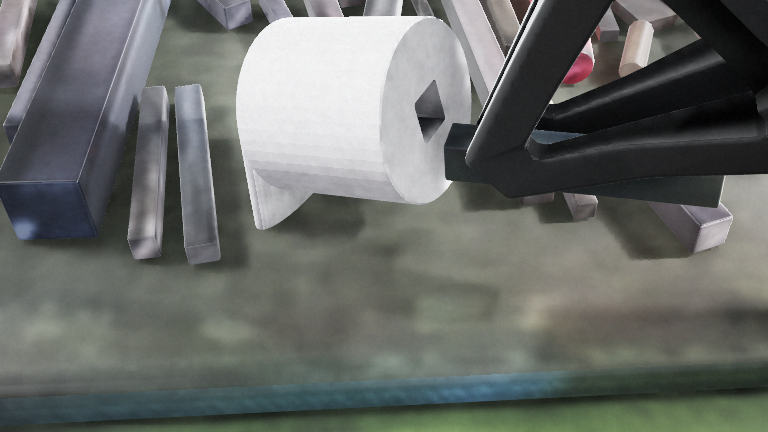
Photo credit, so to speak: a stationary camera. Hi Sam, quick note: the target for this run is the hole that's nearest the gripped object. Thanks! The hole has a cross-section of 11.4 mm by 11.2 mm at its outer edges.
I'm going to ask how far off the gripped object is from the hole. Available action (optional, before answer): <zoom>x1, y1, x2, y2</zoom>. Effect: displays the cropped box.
<zoom>300, 20, 550, 270</zoom>
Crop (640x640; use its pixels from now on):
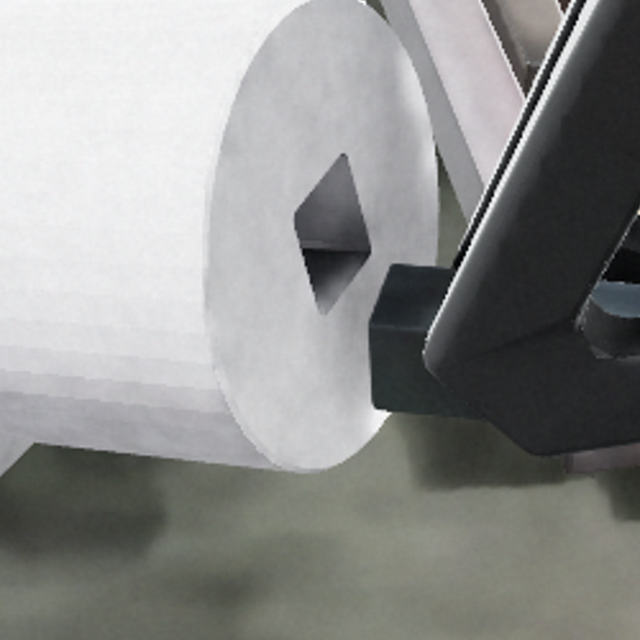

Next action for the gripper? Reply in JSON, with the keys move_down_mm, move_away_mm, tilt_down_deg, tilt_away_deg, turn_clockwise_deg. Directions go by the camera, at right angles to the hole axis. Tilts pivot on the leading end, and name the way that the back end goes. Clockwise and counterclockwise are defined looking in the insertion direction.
{"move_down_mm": -8.7, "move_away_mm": 0.6, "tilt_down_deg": -1, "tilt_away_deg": -16, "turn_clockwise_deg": -1}
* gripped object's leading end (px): (379, 335)
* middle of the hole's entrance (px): (333, 235)
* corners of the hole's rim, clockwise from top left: (345, 148), (373, 252), (321, 322), (291, 216)
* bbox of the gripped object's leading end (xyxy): [364, 258, 393, 413]
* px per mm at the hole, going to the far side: 5.4
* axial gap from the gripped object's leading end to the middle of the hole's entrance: 5.7 mm
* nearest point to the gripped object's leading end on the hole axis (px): (389, 237)
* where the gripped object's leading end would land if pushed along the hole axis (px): (323, 331)
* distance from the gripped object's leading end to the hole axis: 8.8 mm
